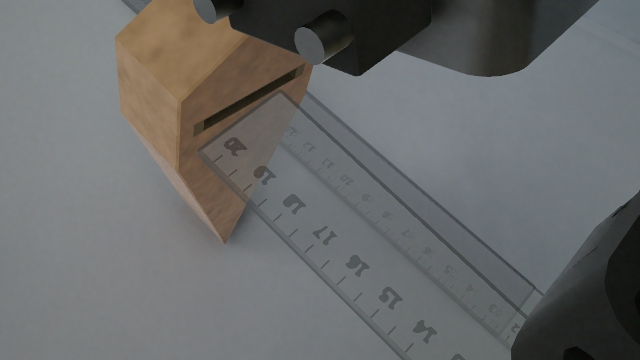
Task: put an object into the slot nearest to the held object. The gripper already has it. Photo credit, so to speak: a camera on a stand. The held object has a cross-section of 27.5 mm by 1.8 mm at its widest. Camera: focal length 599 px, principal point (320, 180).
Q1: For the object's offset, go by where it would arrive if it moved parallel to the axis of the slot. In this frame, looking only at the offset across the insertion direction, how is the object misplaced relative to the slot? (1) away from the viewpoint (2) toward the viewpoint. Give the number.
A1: 1
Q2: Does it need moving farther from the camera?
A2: No.
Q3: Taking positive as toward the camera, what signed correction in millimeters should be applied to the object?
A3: +2 mm
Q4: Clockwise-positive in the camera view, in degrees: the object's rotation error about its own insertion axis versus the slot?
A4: -8°
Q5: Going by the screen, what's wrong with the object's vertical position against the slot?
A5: It's low
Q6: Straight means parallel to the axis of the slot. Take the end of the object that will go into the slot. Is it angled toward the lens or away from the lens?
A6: Toward the lens
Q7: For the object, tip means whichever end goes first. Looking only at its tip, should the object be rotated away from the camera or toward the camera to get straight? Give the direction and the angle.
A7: Away from the camera, 4°
